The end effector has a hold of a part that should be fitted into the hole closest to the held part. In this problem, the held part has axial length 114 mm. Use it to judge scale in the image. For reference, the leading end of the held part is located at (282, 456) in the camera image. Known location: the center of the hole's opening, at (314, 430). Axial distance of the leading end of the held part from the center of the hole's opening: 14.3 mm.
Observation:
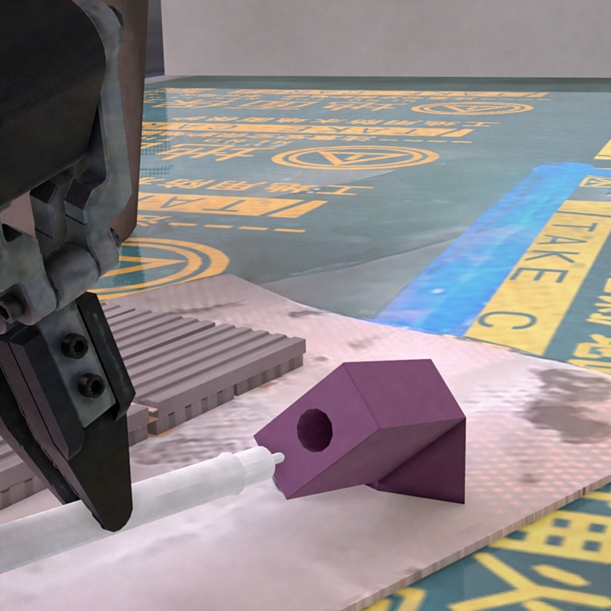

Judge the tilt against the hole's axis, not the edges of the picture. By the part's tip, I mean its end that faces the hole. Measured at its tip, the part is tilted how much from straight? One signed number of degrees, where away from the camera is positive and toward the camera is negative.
-6°

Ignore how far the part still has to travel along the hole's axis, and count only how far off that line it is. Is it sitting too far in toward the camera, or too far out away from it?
Too far out away from it

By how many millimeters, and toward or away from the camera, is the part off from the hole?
1.8 mm away from the camera.

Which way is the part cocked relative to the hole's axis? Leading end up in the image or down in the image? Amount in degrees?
Up, 7°

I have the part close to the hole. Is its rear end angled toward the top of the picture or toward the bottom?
Bottom
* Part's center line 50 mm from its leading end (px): (147, 500)
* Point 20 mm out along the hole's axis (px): (272, 435)
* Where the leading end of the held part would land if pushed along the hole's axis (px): (312, 451)
